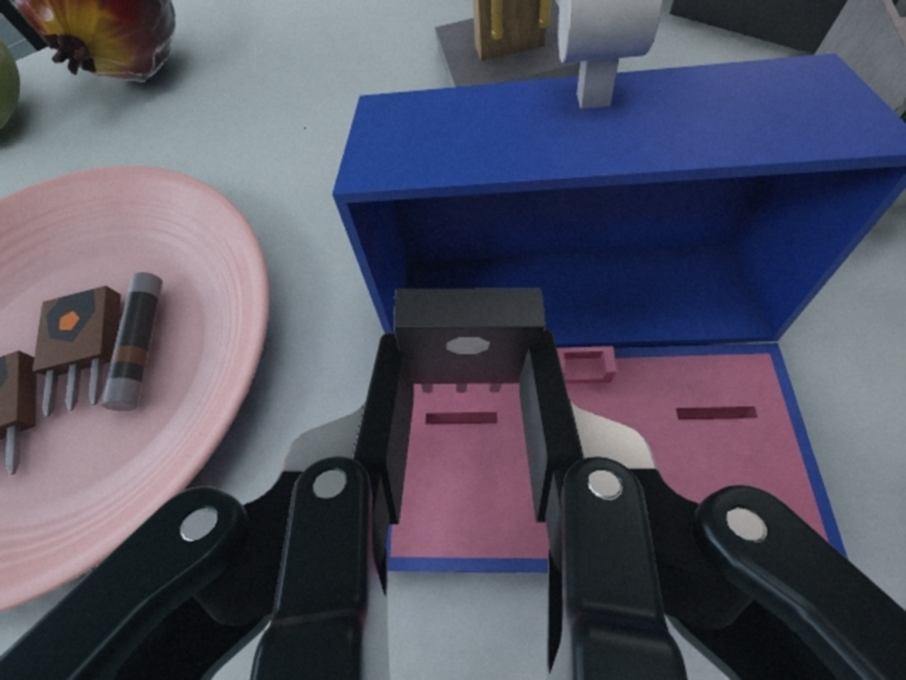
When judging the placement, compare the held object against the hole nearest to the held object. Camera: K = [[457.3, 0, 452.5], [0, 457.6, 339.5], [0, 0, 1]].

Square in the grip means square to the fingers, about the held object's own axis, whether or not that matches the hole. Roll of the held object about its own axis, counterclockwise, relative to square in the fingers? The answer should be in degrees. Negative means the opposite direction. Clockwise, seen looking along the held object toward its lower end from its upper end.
+1
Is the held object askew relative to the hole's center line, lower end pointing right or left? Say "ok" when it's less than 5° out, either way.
Left
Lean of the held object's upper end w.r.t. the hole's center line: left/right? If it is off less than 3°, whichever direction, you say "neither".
Right
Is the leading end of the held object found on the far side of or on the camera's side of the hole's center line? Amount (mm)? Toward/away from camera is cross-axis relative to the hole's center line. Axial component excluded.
Far side, 2 mm
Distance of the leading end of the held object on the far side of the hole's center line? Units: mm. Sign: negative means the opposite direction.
+2
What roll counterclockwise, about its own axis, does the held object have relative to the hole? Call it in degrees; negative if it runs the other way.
+1
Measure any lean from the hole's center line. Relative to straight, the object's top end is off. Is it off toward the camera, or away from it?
toward
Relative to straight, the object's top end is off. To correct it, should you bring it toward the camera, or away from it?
away
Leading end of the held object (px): (460, 391)
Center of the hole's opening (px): (460, 418)
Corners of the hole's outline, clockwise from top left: (425, 412), (496, 411), (497, 423), (425, 424)
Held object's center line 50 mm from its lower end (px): (468, 316)
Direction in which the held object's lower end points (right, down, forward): [-0.02, 0.41, 0.91]
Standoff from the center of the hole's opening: 20 mm
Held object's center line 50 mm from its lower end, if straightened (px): (439, 314)
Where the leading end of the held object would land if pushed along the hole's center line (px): (465, 410)
